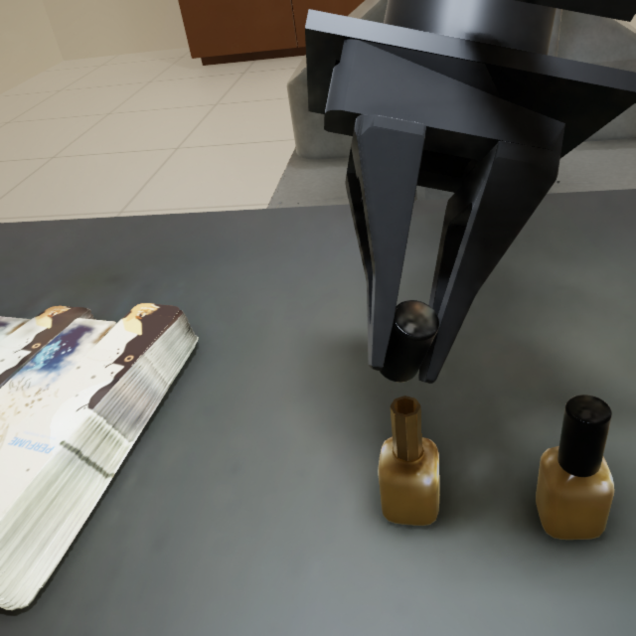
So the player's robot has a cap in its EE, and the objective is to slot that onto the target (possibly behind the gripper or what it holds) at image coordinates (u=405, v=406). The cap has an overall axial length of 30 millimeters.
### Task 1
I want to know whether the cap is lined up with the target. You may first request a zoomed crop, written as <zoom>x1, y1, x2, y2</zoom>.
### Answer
<zoom>300, 270, 500, 470</zoom>
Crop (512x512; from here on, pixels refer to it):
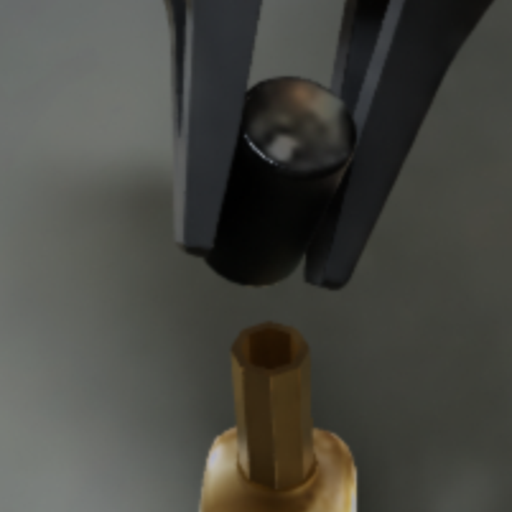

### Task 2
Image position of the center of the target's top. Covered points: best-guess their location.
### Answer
x=270, y=348

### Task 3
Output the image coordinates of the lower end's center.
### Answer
x=248, y=240

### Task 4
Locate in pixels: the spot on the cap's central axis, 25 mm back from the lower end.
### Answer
x=289, y=143

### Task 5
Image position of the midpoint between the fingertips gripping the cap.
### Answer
x=258, y=271

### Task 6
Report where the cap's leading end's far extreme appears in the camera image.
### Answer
x=250, y=193

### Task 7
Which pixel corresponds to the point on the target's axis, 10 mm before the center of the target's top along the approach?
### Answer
x=267, y=300

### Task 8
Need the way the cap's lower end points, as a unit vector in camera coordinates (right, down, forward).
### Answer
[-0.10, 0.56, 0.82]

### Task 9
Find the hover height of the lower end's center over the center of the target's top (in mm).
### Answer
25 mm

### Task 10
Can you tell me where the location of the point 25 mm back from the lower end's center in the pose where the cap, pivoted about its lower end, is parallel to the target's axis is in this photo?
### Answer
x=238, y=96

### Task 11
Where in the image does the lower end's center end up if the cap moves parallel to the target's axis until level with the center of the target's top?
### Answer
x=256, y=367

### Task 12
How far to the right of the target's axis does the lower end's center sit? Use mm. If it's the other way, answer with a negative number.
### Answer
-2

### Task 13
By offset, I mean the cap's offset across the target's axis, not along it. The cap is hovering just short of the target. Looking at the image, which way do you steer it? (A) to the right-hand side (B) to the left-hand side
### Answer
A

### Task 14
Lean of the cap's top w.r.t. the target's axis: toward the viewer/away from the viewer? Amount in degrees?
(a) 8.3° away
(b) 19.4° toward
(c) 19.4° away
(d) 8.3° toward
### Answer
b

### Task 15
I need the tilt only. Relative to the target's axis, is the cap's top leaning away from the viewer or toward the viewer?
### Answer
toward

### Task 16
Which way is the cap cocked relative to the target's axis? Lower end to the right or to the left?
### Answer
left

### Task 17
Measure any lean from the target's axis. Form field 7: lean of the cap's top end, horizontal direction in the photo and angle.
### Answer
Right, 14.0°

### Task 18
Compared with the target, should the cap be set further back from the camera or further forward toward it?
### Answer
Further back

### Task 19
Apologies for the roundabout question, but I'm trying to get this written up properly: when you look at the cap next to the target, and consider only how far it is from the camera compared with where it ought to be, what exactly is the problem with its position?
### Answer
It's too close to the camera

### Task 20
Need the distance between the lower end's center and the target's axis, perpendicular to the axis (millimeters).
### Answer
5 mm
